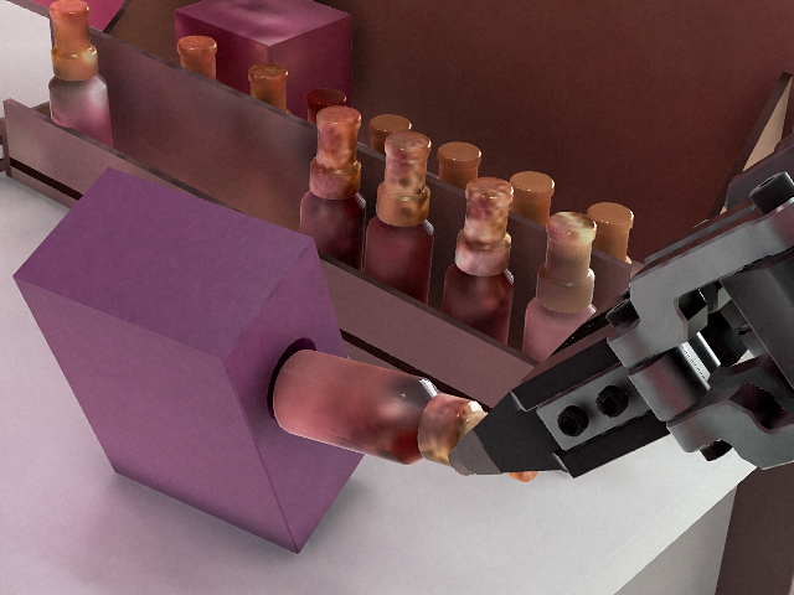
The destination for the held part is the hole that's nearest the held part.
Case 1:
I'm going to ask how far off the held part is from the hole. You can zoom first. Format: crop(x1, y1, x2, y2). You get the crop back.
crop(190, 240, 510, 560)
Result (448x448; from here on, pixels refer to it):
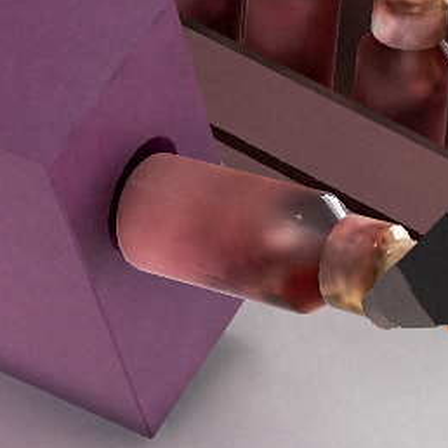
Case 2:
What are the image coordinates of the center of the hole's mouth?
(144, 195)
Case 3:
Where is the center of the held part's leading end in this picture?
(145, 208)
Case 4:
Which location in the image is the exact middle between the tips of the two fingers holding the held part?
(395, 291)
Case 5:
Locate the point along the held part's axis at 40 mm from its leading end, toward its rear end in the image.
(367, 265)
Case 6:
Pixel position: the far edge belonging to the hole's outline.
(170, 205)
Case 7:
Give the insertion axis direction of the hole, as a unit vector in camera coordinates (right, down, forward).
[-0.86, -0.30, 0.42]
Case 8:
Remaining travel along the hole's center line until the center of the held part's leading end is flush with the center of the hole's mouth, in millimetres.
3.6 mm
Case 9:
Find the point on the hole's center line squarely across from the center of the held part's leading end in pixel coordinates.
(162, 202)
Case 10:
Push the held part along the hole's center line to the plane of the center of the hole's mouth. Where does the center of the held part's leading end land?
(126, 201)
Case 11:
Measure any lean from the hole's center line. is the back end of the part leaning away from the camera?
no
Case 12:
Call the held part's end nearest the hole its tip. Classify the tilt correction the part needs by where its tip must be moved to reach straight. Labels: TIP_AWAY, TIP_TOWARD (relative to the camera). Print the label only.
TIP_TOWARD
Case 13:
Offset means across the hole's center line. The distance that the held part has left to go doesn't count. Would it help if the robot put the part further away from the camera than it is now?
Yes
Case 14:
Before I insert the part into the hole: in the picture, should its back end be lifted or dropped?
Dropped
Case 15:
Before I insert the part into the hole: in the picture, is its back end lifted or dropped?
Lifted
